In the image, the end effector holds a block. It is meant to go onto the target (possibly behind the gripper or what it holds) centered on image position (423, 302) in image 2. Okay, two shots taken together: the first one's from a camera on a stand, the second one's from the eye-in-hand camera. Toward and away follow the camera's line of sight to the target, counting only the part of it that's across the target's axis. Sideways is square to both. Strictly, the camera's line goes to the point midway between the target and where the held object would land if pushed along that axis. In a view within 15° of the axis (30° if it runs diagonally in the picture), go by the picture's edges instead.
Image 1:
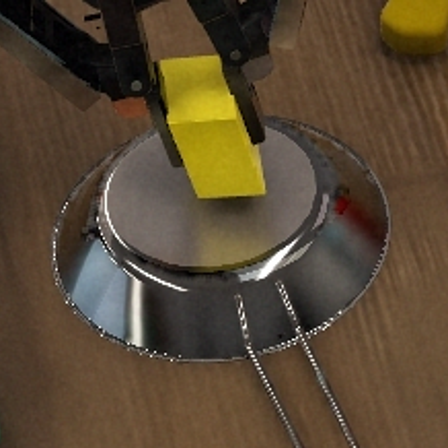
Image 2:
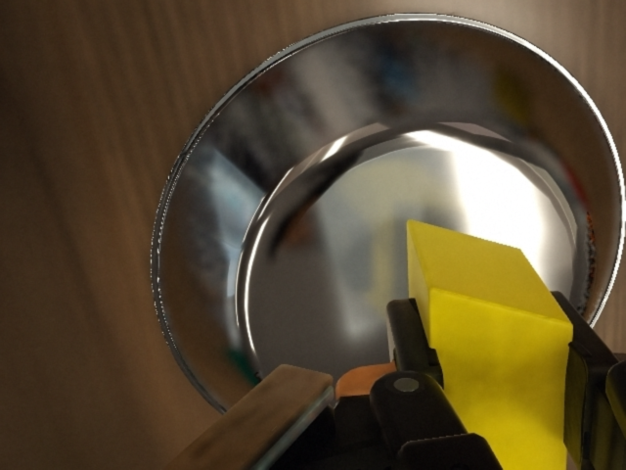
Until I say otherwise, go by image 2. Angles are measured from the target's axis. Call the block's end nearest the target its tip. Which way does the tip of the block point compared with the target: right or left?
Right
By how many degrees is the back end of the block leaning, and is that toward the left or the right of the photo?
7°, toward the left.
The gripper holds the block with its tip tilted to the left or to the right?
The tip is tilted to the right.
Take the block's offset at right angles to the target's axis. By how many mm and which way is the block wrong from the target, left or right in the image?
7 mm right
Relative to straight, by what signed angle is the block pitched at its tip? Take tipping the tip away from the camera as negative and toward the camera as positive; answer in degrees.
-9°
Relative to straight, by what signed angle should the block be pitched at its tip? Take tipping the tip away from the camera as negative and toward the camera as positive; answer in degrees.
+9°
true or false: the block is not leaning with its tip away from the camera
false
